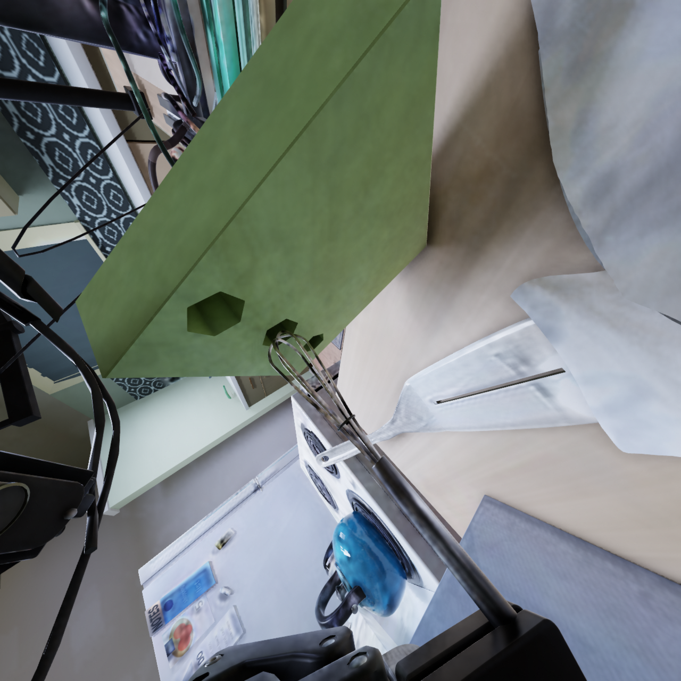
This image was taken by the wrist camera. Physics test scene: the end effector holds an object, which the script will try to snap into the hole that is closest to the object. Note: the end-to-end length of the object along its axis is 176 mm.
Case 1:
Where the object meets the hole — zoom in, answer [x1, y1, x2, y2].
[180, 290, 390, 500]
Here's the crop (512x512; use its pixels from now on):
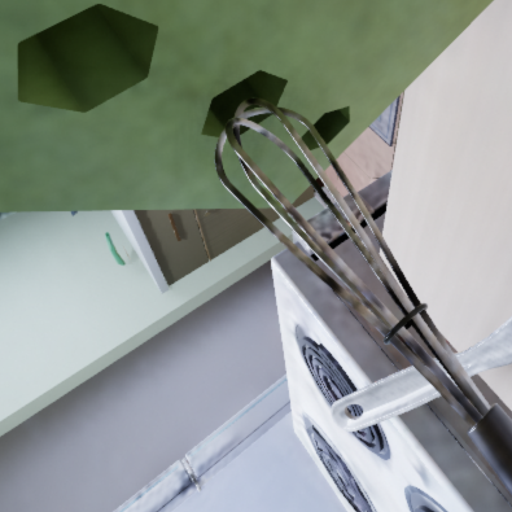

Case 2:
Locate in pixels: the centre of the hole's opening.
(245, 106)

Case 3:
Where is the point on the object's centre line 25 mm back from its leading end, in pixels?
(315, 212)

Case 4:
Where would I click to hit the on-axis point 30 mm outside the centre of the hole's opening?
(336, 222)

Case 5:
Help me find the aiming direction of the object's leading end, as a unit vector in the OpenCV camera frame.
[-0.64, -0.67, 0.38]

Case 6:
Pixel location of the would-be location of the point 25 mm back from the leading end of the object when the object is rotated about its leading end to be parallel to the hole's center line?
(315, 215)

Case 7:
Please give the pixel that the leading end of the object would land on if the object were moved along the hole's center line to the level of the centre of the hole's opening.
(226, 100)

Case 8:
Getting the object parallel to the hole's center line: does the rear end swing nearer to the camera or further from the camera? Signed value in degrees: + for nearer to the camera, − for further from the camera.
-3.3

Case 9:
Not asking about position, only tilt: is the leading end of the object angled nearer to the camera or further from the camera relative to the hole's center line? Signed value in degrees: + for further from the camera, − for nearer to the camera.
3.3

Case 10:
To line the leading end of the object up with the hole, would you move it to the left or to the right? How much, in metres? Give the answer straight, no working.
0.0022 m right

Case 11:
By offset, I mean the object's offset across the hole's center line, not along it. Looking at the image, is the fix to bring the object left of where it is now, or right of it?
The fix is to bring it right.

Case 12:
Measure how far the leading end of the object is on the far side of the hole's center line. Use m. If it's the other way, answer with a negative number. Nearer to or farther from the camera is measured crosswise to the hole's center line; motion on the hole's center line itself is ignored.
-0.0057
